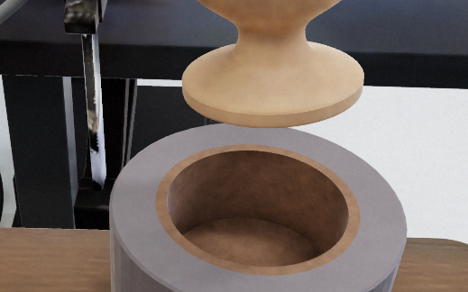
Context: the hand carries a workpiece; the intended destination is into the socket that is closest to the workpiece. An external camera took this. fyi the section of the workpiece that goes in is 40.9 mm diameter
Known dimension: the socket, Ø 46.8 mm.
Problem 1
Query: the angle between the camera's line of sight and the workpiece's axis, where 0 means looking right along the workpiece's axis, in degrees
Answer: 66

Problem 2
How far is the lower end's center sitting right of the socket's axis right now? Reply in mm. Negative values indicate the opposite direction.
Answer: 0

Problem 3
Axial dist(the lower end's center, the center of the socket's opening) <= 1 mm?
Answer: No

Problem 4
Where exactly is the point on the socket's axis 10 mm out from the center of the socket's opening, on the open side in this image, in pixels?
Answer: (261, 172)

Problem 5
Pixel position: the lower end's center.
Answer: (271, 88)

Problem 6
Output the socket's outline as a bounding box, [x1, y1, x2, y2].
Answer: [166, 150, 348, 266]

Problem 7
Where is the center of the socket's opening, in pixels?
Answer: (257, 203)

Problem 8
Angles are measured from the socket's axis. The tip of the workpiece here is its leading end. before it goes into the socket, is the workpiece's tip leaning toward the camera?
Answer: yes

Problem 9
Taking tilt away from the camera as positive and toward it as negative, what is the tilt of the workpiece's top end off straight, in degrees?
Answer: +6°

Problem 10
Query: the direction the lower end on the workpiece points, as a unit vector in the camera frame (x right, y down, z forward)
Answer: [0.07, 0.83, 0.55]

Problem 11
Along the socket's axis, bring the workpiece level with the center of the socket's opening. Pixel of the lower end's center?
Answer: (256, 203)
